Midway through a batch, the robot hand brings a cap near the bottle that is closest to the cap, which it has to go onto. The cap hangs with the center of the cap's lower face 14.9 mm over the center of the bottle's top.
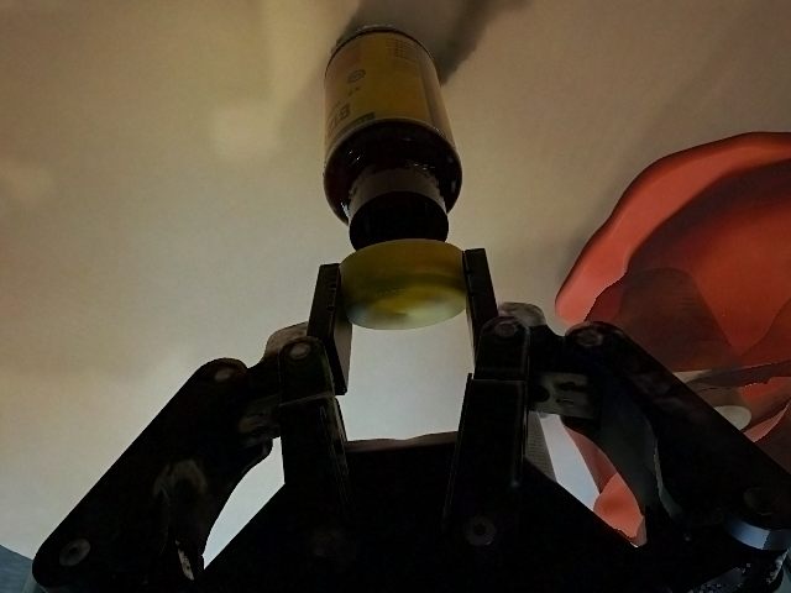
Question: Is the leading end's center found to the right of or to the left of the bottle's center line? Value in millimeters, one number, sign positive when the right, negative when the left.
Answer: 0
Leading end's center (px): [401, 267]
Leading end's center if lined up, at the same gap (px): [402, 263]
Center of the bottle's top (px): [399, 232]
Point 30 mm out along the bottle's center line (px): [406, 298]
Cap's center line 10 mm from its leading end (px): [405, 297]
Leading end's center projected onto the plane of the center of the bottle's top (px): [398, 236]
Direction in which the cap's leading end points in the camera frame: [-0.10, -0.93, 0.36]
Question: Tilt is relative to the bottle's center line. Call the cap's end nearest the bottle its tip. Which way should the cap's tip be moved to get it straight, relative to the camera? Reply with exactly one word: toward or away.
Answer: away
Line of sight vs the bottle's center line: 41°
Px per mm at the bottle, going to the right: 3.1
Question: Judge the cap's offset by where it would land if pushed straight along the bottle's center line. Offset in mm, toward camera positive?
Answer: -2 mm
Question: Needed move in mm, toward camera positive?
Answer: 2 mm
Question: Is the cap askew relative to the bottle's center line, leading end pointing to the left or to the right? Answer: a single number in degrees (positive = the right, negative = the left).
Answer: 0
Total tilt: 23°
